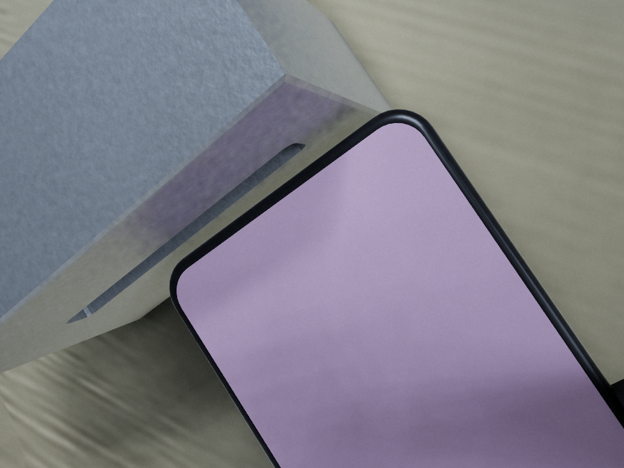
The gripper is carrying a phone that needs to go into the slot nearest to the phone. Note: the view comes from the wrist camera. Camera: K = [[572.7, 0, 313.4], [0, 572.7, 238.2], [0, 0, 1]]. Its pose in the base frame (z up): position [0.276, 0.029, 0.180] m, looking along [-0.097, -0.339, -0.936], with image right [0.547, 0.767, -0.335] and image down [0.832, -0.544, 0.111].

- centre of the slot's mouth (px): [177, 240]
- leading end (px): [275, 191]
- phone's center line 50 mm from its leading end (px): [396, 377]
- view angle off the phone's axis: 79 degrees
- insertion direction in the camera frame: [-0.55, -0.83, 0.10]
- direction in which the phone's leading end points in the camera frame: [-0.54, -0.83, 0.08]
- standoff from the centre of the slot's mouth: 3.5 mm
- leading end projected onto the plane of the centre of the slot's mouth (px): [267, 179]
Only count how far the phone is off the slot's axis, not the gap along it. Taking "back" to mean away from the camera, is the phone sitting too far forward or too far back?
too far forward
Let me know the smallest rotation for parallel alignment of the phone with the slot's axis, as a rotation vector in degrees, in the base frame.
[0, -1, 0]
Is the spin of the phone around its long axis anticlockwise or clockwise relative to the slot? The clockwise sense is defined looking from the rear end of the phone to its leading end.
clockwise
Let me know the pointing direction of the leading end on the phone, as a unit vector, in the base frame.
[-1.00, 0.01, 0.01]
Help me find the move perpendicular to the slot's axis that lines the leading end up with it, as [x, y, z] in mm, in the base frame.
[0.0, -24.6, 7.0]
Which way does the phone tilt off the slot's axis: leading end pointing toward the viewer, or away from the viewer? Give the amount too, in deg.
toward, 1 degree
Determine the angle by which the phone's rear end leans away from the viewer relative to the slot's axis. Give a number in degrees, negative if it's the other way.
1
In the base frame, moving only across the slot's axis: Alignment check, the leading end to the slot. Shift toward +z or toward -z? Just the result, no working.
+z
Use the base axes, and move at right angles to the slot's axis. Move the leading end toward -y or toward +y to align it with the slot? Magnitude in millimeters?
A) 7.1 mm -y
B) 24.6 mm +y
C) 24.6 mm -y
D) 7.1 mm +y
C
